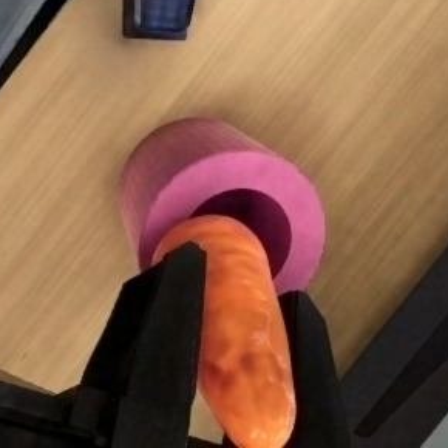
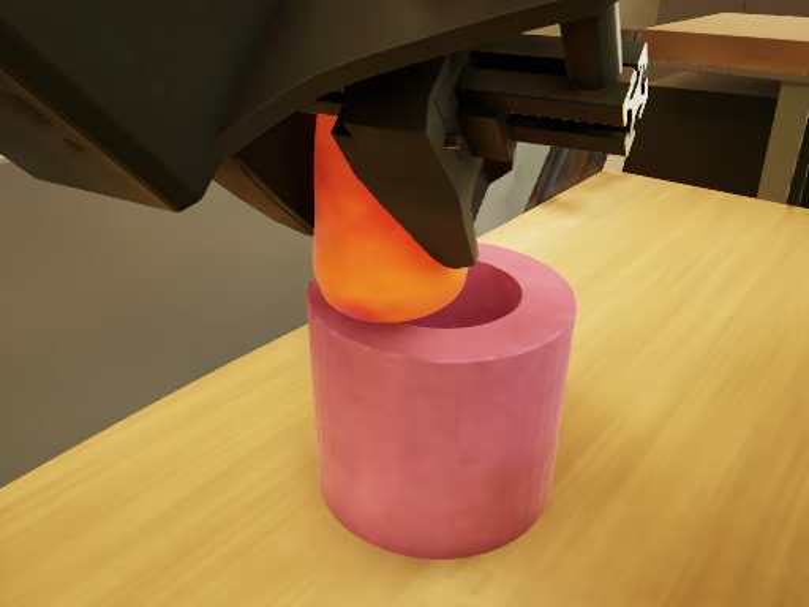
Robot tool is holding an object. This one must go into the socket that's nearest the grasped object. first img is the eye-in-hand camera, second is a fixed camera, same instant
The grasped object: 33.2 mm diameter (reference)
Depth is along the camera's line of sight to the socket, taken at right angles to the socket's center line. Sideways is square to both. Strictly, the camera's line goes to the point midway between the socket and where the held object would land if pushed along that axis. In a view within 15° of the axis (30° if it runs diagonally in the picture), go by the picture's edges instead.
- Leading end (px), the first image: [205, 259]
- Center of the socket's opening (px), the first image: [236, 245]
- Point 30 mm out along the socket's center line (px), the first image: [277, 297]
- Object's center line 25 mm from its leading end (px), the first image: [225, 319]
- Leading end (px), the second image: [393, 281]
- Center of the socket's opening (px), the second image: [440, 288]
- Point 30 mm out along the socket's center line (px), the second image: [445, 154]
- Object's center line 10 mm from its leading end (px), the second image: [390, 242]
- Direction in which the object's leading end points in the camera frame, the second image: [0.06, 0.79, 0.60]
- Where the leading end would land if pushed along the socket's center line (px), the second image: [393, 292]
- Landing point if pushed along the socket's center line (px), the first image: [202, 255]

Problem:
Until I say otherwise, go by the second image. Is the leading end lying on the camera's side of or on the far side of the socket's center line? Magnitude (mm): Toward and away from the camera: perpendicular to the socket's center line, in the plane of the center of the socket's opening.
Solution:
2.3 mm to the camera's side

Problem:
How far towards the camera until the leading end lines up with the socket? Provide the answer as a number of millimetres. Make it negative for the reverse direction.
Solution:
-2.3

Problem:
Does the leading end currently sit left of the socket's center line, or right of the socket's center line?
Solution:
Left

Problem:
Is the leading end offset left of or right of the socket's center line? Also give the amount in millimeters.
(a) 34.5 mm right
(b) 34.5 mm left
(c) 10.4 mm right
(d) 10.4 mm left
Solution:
d

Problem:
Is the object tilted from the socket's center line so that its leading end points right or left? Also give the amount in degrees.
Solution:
4° right

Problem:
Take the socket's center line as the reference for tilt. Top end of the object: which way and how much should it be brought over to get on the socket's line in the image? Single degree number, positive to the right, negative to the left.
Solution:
4°

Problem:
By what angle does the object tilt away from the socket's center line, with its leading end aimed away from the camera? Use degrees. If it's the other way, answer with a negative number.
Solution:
+10

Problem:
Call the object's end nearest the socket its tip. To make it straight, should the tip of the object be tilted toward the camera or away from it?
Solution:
The tip should be tilted 10° toward the camera.

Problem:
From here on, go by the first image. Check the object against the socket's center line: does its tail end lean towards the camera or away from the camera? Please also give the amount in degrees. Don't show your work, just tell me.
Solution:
6° away
